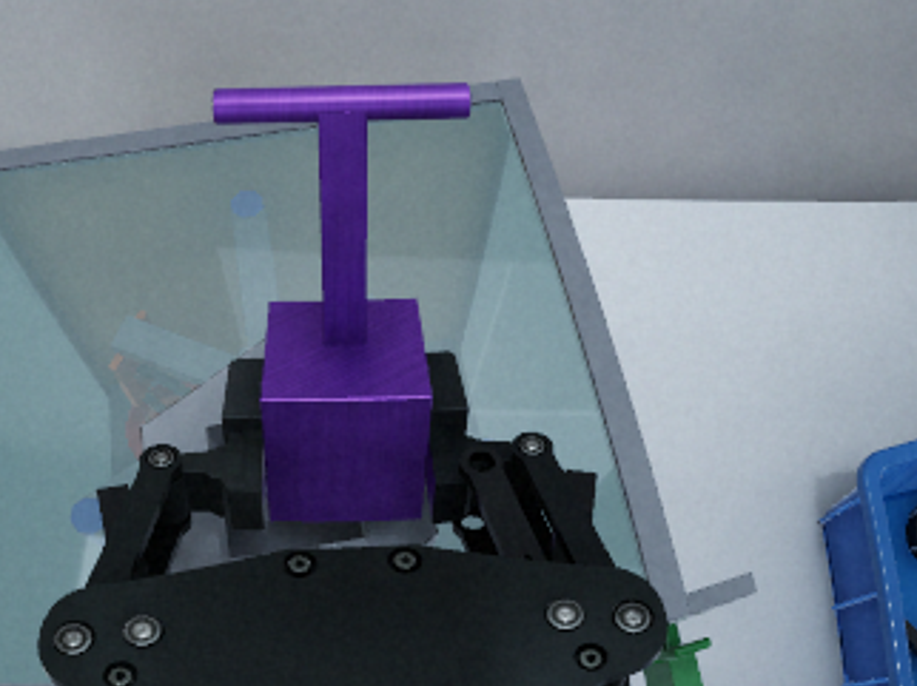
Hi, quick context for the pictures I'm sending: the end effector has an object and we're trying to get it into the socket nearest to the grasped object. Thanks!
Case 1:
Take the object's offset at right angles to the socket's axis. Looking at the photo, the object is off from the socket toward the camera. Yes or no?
Yes
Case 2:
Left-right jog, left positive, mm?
13.4 mm
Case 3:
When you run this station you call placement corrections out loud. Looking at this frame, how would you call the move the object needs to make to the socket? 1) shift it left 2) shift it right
1
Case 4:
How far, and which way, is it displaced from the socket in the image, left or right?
13.4 mm right
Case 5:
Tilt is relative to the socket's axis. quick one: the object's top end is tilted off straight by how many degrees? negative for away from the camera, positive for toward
-27.1°
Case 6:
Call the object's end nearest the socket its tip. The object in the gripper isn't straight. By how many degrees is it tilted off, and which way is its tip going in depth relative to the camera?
27.1°, tip toward the camera
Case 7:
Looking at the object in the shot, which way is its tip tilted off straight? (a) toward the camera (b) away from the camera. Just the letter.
a
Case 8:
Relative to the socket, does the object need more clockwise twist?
No.
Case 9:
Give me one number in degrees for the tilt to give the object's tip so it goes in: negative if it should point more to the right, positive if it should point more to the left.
-4.7°
